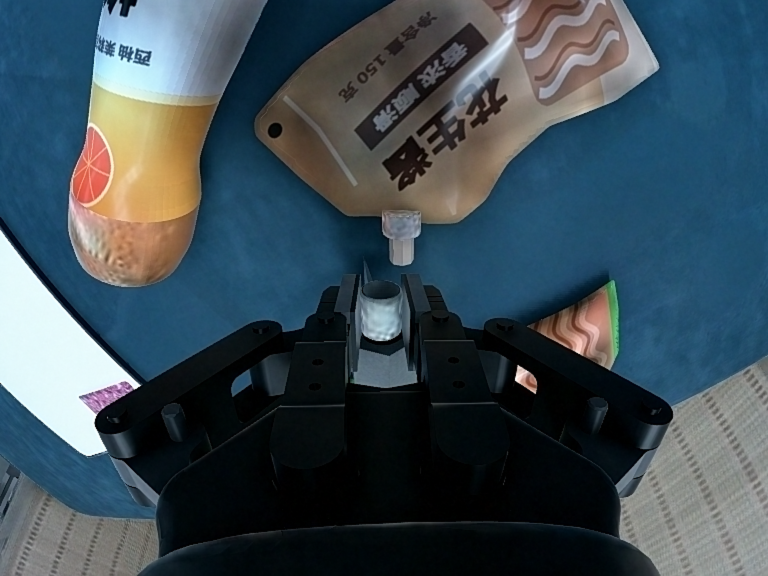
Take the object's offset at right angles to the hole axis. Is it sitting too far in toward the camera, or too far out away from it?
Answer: Too far in toward the camera
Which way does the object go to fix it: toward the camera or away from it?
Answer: Away from the camera, 5.9 mm.
